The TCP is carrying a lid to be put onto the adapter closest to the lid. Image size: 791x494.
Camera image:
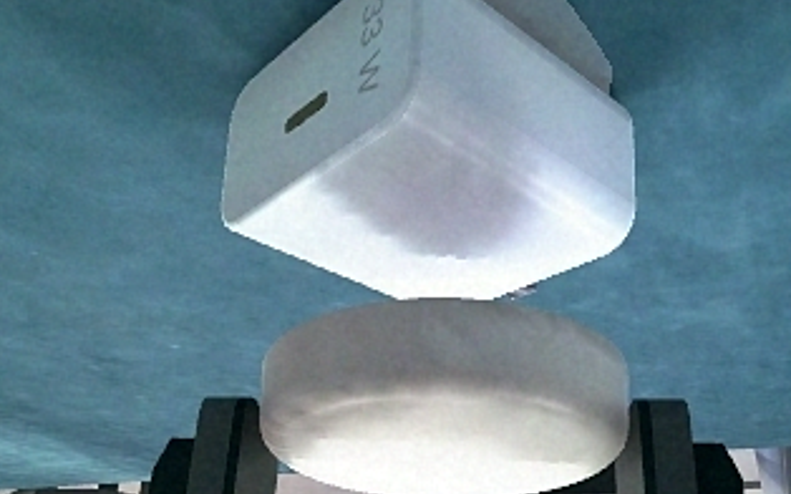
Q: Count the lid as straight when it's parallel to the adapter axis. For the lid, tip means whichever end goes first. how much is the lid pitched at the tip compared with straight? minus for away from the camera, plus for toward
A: -3°
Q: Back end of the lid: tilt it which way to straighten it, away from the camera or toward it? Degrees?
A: Away from the camera, 3°
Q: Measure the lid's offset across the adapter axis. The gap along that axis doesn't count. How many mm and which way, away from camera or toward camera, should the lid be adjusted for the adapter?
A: 5 mm away from the camera.
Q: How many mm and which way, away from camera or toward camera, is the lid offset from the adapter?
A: 5 mm toward the camera.
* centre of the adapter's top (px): [423, 241]
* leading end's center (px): [442, 380]
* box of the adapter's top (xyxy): [222, 117, 624, 321]
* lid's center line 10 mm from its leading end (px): [441, 442]
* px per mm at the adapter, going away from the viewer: 2.9
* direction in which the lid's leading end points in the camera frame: [0.04, -0.94, 0.33]
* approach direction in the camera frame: [0.05, -0.96, 0.27]
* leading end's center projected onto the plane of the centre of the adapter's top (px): [447, 227]
